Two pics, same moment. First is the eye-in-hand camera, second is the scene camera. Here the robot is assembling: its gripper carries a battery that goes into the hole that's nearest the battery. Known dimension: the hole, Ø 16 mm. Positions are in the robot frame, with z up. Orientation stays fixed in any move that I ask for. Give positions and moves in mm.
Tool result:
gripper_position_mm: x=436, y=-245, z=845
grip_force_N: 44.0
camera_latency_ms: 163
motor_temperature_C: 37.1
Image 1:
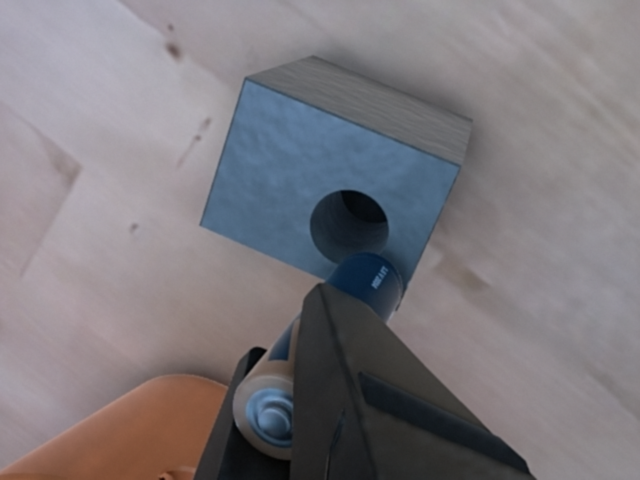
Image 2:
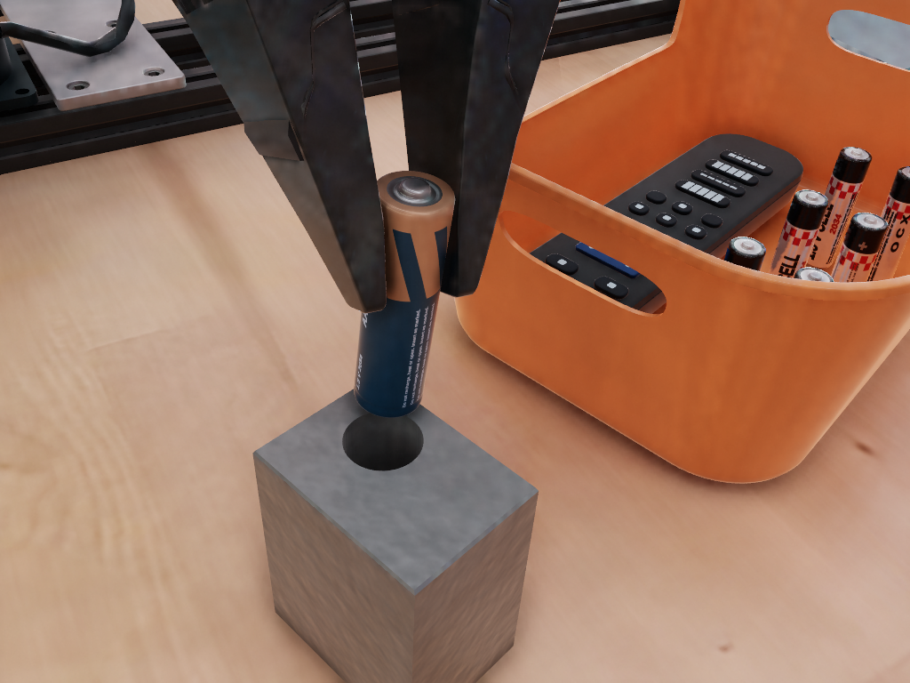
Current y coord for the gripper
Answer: -245
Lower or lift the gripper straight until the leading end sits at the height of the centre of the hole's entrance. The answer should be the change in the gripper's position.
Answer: x=0, y=0, z=-1
